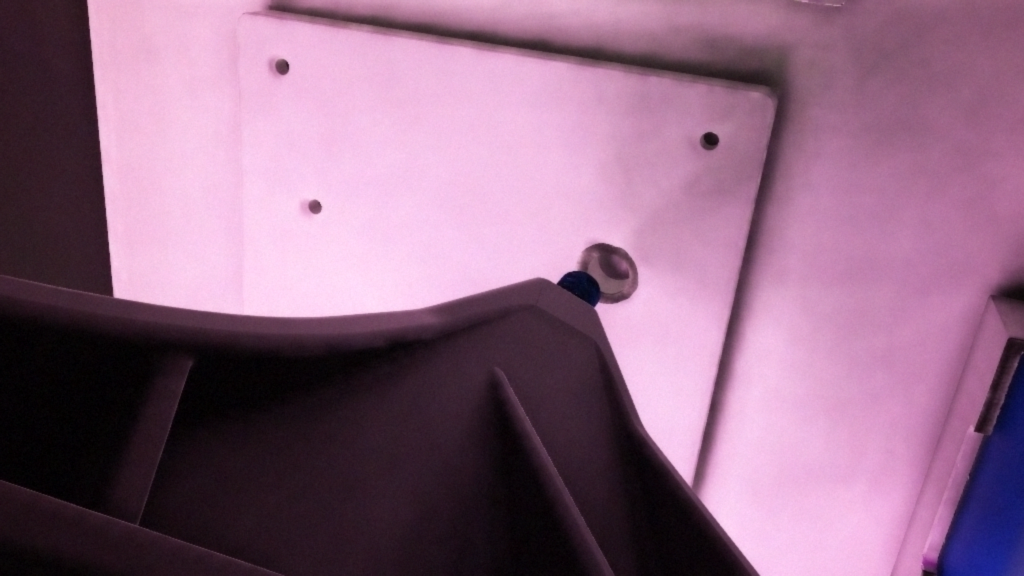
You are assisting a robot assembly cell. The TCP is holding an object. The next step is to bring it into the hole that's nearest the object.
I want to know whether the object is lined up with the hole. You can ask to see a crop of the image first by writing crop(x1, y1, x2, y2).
crop(530, 190, 660, 320)
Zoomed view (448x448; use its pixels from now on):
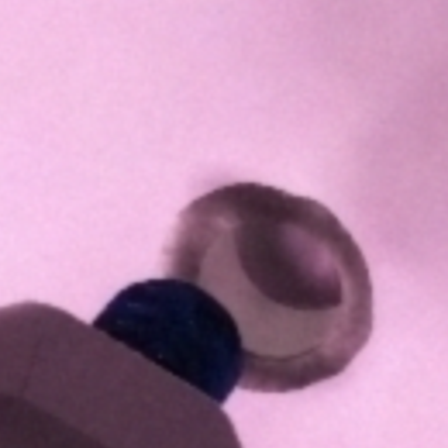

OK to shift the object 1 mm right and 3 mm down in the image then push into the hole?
Yes. It's already straight, so go ahead.

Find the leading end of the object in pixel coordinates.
[170, 346]

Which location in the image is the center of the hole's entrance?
[269, 291]

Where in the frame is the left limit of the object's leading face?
[97, 337]

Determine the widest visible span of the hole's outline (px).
149 px

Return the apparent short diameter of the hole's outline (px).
136 px

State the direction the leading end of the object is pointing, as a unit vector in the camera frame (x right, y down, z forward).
[0.35, -0.35, 0.87]

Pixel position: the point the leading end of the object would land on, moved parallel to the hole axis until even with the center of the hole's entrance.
[259, 235]
